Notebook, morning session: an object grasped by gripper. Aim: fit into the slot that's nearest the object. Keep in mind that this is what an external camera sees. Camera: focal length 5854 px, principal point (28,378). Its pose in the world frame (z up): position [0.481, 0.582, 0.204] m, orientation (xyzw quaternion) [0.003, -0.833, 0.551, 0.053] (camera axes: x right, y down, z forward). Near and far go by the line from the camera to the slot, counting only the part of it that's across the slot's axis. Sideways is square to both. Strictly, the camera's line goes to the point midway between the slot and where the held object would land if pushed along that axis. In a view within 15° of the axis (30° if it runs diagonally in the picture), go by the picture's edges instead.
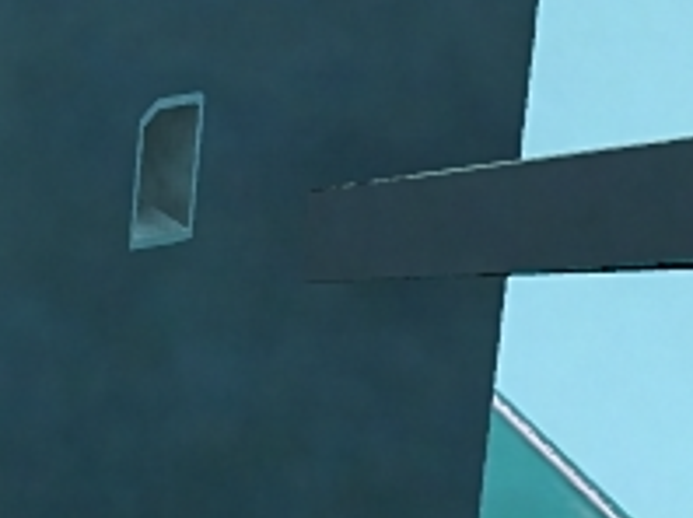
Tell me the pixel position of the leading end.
(307,236)

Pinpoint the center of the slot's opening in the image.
(166,171)

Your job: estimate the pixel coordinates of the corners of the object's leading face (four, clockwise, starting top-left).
(303,188), (319,190), (312,283), (296,281)

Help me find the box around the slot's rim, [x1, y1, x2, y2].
[134, 102, 198, 238]

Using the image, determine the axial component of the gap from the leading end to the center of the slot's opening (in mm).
17 mm

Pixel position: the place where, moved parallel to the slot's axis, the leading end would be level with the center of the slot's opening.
(167,148)

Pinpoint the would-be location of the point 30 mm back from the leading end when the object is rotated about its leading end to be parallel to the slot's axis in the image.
(588,409)

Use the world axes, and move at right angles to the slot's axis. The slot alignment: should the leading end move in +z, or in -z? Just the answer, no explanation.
-z

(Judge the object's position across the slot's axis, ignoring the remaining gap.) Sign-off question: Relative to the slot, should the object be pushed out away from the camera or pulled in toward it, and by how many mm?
Out away from the camera, 1 mm

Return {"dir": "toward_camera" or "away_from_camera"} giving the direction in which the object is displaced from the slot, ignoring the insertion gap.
{"dir": "toward_camera"}

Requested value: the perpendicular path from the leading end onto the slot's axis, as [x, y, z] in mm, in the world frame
[-0.2, -0.1, -1.6]

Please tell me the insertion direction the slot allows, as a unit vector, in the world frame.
[0.49, -0.87, 0.00]

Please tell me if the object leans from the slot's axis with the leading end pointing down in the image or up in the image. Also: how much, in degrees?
Down, 19°

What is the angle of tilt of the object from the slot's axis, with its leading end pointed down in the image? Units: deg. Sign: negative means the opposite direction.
19

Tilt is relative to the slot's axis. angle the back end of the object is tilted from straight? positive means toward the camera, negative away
+12°

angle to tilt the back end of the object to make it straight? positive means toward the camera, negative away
-12°

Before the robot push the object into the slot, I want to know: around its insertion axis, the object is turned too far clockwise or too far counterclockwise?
Too far clockwise

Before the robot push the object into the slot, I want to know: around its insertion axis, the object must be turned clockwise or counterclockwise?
Counterclockwise
